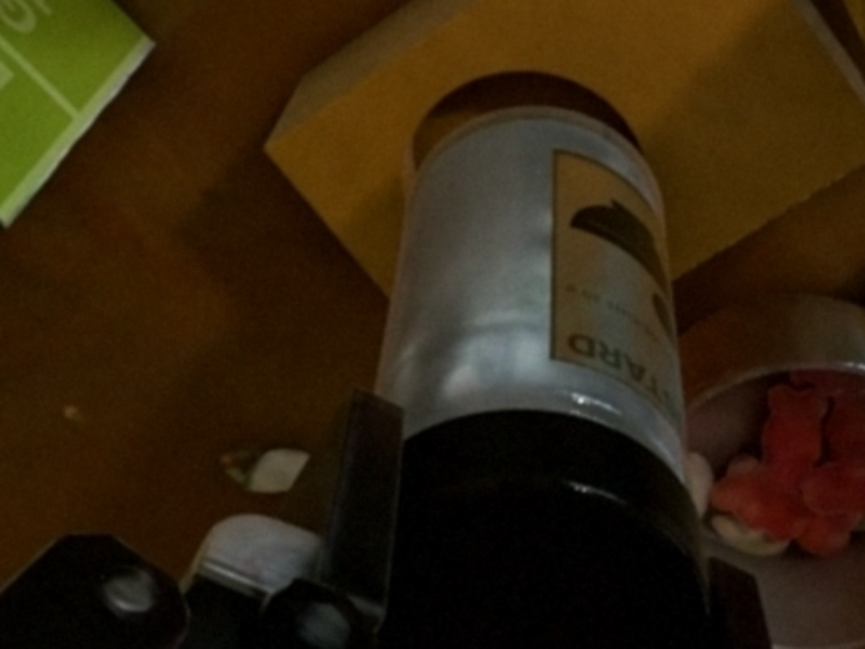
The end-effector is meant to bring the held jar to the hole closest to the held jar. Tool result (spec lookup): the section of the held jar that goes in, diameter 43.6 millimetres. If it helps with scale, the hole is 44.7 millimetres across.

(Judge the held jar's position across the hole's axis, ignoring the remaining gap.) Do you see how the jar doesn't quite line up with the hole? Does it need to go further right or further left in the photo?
It needs to go further left.
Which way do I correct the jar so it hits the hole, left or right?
left
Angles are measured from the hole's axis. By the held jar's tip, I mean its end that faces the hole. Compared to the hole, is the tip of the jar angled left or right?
Left.
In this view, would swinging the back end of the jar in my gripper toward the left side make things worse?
No
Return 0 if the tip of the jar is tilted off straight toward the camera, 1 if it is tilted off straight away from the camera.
0
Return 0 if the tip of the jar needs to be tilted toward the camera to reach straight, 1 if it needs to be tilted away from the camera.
1
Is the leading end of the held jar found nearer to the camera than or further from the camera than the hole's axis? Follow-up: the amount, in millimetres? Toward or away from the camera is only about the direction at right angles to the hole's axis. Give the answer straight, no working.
nearer, 2 mm
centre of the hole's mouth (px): (524, 185)
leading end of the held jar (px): (535, 212)
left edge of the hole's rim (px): (402, 171)
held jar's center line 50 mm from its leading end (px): (527, 404)
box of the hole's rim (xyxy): [402, 70, 647, 294]
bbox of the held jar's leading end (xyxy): [409, 102, 660, 314]
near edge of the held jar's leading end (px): (549, 102)
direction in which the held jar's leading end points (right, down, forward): [0.01, -0.46, 0.89]
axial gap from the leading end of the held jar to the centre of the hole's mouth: 16 mm
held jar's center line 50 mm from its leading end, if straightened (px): (518, 368)
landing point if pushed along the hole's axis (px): (539, 174)
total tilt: 7°
